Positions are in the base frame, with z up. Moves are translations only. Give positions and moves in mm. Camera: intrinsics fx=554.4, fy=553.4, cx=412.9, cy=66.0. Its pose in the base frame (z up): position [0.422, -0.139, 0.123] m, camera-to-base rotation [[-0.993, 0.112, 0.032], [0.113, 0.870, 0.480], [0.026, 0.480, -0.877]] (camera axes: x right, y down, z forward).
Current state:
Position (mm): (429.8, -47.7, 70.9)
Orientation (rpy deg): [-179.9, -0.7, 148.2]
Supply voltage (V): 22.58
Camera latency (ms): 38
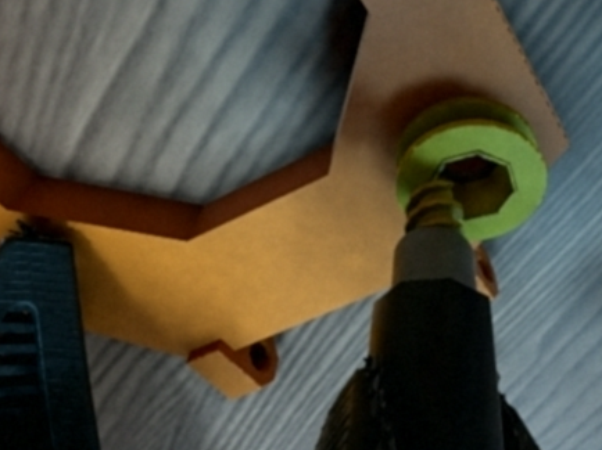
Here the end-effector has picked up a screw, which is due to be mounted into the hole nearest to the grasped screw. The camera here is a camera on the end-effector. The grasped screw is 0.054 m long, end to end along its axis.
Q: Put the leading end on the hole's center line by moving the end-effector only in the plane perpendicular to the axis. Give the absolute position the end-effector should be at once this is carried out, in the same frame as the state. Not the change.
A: (421.4, -46.4, 70.9)

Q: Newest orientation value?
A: [-179.9, -0.7, 148.2]
